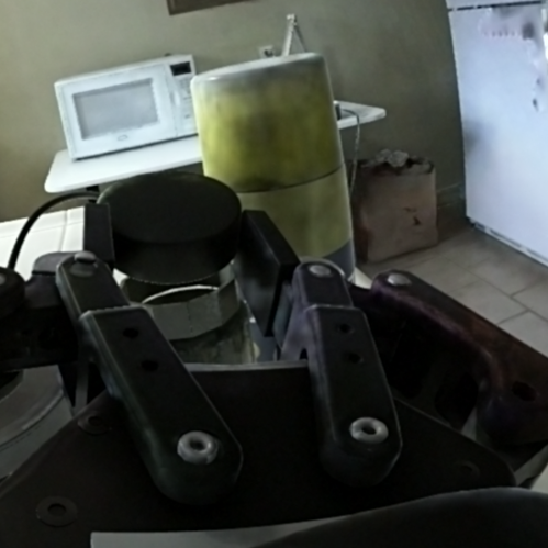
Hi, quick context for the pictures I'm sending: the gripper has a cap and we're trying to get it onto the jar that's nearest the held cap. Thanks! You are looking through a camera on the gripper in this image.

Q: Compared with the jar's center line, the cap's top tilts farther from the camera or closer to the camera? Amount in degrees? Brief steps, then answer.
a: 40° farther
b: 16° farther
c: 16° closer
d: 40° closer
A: If it were straight, the cap would be seen about 71° from end-on
It's seen about 55° from end-on
Its top leans 71 - 55 = 16° closer to the camera, so its leading end points farther from the camera
So: c

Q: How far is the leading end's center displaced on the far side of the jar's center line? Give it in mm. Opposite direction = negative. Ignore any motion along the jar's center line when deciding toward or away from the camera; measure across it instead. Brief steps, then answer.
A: Leading end at [168, 241], jar at [176, 279]
Gap along the axis ≈ 12.1 mm
Pushed straight on, it lands at [175, 276]
Its miss has a component of 2.8 px farther from the camera
Scale that way ≈ 1.22 px/mm
Offset = 2.8 / 1.22 = 2.3 mm
So: 2.3

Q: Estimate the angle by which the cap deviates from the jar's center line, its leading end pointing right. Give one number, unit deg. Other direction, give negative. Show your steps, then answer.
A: Leading end at [168, 241]
10 mm back along its center line: [168, 215]
If it were straight, that would be at [163, 212]
The difference has a component of 4.7 px right
At about 3.25 px/mm, that's 4.7 / 3.25 = 1.4 mm
Its top leans asin(1.4 / 10) = 8° that way, so its leading end points left
So: -8

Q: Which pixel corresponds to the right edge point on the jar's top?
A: [235, 266]

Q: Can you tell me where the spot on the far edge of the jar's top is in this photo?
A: [172, 257]

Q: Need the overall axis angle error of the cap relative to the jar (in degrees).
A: 18
